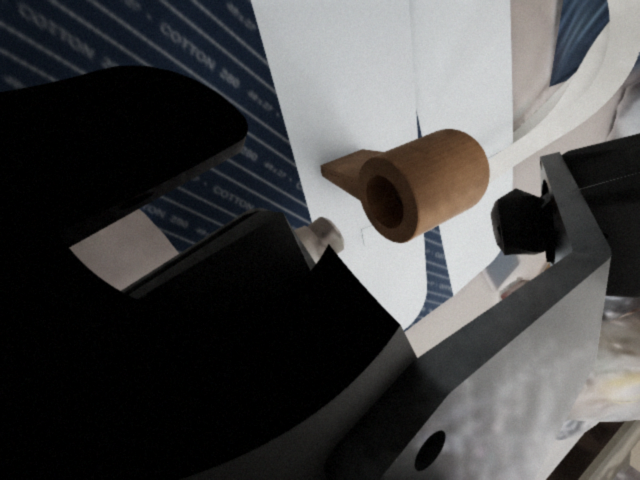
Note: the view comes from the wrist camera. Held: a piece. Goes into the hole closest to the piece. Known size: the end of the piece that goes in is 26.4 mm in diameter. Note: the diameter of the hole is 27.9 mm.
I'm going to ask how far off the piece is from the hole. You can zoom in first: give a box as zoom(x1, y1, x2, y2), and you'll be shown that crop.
zoom(270, 110, 430, 270)
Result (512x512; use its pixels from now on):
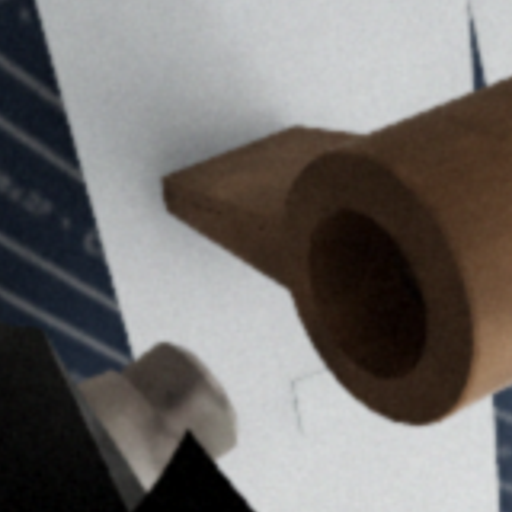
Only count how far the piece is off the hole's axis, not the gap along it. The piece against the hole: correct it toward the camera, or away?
toward the camera
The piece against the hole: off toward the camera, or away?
away
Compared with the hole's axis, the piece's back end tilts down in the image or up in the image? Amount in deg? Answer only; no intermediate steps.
10 degrees down
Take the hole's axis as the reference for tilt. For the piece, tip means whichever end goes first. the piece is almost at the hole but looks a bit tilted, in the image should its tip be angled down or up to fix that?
its tip should be angled down.
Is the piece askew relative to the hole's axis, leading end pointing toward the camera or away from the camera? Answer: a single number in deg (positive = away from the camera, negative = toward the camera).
+1
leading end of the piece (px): [204, 389]
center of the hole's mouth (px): [361, 297]
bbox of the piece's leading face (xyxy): [167, 338, 243, 439]
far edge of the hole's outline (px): [321, 317]
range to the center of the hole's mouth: 10.4 cm
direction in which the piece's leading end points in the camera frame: [0.80, -0.57, 0.22]
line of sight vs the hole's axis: 58 degrees
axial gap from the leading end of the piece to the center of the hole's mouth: 24.1 mm
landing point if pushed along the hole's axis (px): [319, 336]
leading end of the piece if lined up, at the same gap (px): [227, 359]
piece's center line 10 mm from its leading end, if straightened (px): [154, 413]
